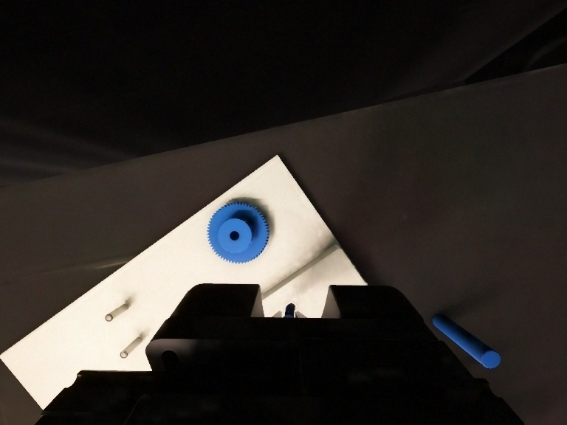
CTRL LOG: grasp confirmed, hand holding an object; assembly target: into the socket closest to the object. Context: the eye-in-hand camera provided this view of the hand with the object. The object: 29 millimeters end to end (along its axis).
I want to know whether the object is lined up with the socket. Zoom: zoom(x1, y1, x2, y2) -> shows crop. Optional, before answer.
zoom(240, 250, 340, 350)
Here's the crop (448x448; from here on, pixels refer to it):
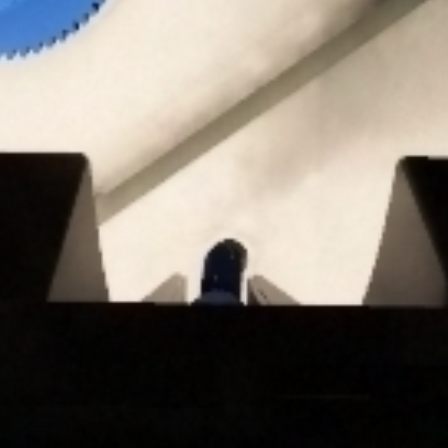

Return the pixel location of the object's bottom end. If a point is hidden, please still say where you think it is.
(223, 262)

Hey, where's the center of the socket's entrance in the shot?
(228, 258)

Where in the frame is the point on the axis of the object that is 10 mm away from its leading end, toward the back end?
(221, 291)

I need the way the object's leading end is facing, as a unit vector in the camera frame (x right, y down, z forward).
[0.08, 0.00, 1.00]

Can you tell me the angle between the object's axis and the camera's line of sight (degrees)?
28.8

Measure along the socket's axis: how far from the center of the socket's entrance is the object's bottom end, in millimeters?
14 mm

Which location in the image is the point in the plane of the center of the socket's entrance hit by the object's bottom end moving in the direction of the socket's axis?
(221, 225)

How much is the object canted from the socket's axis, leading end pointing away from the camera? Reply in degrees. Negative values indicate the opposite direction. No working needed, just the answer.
3.7

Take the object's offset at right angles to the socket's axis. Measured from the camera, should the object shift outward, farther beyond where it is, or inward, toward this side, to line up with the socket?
Outward

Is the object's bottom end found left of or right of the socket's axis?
left

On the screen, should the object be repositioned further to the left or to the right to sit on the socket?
It should be repositioned further to the right.
